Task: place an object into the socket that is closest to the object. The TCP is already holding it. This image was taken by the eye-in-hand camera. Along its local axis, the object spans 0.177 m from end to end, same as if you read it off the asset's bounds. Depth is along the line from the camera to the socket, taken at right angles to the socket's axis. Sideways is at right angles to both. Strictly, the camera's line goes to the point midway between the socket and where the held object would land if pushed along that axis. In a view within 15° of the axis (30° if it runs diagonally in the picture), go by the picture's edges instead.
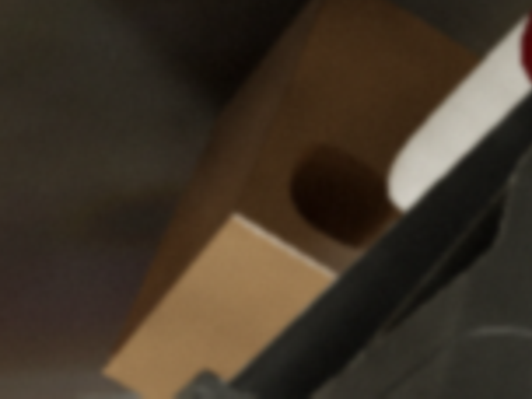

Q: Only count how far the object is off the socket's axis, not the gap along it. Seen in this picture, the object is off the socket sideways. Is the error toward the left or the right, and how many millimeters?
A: Toward the right, 5.3 mm
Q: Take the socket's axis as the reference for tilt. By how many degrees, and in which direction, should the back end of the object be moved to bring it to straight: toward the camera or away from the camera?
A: 9°, away from the camera
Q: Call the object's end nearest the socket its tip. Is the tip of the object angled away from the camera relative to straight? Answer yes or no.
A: yes
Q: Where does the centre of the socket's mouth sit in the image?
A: [341, 195]
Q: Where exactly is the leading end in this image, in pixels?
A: [401, 196]
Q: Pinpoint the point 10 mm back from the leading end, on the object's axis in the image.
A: [443, 164]
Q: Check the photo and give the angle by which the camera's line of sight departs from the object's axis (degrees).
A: 36
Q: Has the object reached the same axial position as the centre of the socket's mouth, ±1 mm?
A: no
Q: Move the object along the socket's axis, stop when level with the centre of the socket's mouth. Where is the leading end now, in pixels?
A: [377, 222]
